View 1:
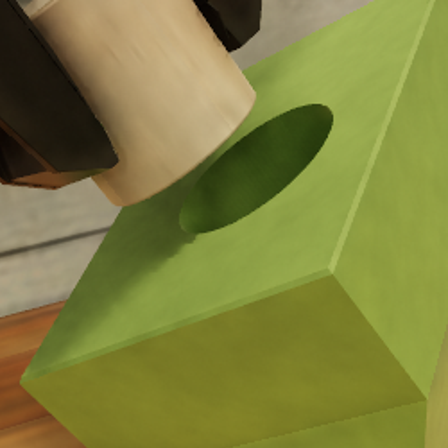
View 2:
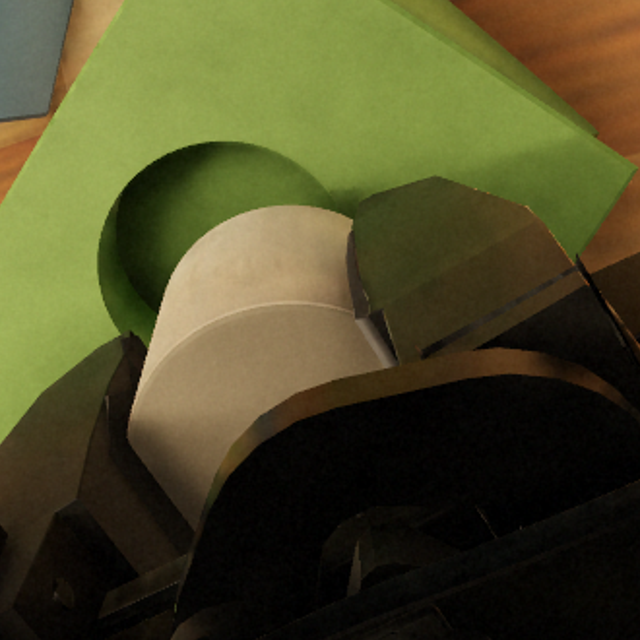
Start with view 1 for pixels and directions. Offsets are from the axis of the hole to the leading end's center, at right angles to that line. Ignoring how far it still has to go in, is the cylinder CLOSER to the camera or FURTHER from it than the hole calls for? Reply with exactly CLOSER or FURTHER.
FURTHER
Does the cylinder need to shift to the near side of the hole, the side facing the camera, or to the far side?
near
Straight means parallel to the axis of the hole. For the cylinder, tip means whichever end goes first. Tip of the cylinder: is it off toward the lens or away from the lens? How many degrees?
Toward the lens, 4°
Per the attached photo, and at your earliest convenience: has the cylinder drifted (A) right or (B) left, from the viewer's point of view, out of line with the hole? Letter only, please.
B
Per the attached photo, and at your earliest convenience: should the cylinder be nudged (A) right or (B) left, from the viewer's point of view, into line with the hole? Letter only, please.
A
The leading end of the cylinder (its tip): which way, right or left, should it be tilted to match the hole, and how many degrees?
Right, 2°
